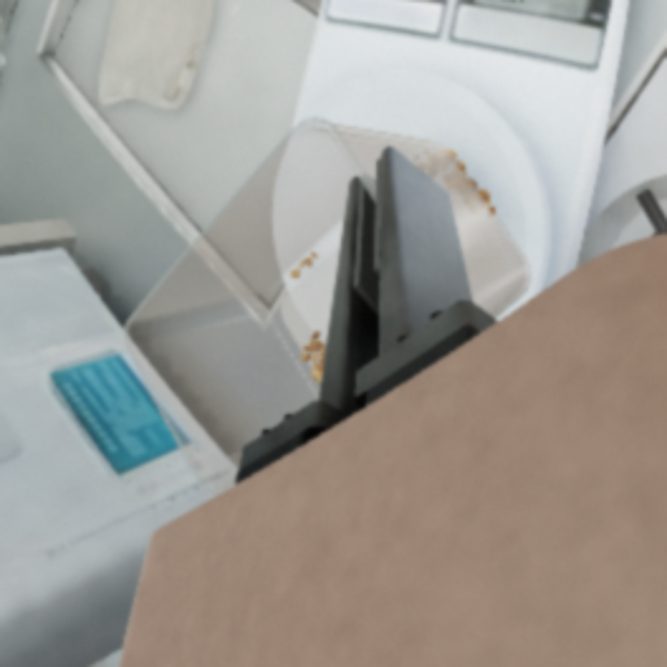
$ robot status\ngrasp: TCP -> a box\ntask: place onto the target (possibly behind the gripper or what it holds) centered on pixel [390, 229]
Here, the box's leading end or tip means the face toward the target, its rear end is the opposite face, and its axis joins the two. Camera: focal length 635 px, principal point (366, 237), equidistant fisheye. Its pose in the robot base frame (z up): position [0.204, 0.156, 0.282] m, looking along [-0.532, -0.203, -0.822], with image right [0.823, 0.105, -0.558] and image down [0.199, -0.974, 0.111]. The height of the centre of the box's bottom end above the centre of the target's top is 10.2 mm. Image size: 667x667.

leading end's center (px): (381, 291)
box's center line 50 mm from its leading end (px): (309, 317)
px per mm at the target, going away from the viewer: 1.9
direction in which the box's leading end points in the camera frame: [0.55, -0.12, 0.83]
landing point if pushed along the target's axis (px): (394, 286)
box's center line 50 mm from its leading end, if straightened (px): (308, 315)
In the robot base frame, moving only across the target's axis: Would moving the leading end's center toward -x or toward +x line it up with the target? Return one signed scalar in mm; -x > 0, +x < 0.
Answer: 5.4
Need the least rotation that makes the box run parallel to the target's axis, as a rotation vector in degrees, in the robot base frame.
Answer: [-1, -1, 0]
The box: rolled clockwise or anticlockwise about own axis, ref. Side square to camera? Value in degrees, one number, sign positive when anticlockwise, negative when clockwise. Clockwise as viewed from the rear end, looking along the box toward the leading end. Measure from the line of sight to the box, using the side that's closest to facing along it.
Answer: 15
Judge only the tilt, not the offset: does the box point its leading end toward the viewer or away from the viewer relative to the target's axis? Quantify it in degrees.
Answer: 0°
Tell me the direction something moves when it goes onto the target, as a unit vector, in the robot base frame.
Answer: [0.00, 0.00, -1.00]
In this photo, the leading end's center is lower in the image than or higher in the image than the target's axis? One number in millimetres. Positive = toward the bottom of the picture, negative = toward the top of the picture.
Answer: 24.7
